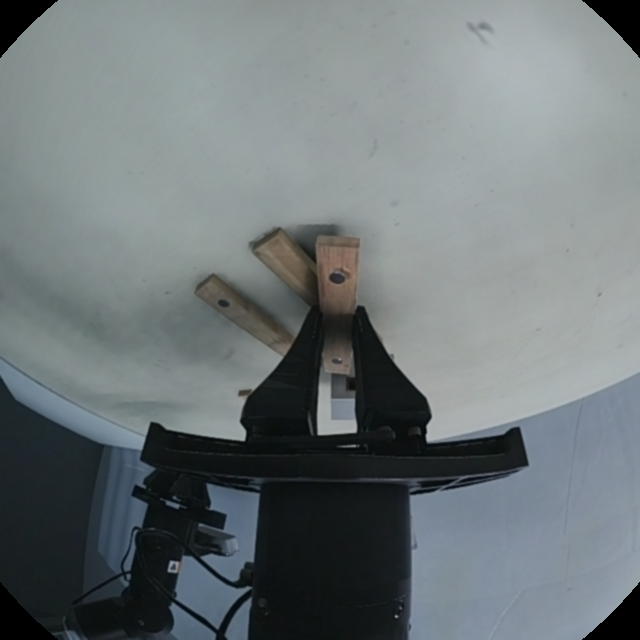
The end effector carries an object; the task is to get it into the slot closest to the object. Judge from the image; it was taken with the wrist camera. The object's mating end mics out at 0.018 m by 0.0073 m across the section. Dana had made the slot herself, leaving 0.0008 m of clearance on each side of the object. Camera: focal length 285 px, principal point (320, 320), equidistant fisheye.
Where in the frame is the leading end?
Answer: (337, 368)
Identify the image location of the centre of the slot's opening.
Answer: (362, 383)
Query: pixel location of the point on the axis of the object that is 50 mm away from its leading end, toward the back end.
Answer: (337, 326)
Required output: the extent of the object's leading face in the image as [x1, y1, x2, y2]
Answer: [324, 363, 350, 374]
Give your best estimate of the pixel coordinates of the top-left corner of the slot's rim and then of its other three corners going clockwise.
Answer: (348, 378), (376, 378), (376, 389), (349, 389)
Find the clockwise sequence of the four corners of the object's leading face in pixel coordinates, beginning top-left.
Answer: (325, 363), (350, 365), (349, 374), (324, 371)
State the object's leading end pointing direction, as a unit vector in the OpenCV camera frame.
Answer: [0.05, 0.61, 0.79]
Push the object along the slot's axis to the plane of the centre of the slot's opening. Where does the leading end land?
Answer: (337, 373)
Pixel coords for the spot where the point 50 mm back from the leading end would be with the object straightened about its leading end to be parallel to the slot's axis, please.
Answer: (338, 327)
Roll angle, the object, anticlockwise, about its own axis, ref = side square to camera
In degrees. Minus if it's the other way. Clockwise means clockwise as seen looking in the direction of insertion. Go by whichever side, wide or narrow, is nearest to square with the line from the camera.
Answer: -7
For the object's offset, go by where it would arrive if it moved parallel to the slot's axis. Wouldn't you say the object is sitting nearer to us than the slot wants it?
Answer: No
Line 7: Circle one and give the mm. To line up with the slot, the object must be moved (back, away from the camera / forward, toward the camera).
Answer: Forward, toward the camera, 6.5 mm
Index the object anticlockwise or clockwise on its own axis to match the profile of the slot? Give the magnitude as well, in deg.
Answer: Anticlockwise, 7°
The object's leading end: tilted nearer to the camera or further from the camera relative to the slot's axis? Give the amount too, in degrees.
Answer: 0°
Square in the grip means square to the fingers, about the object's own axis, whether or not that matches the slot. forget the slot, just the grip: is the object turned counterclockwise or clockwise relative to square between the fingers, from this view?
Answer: clockwise
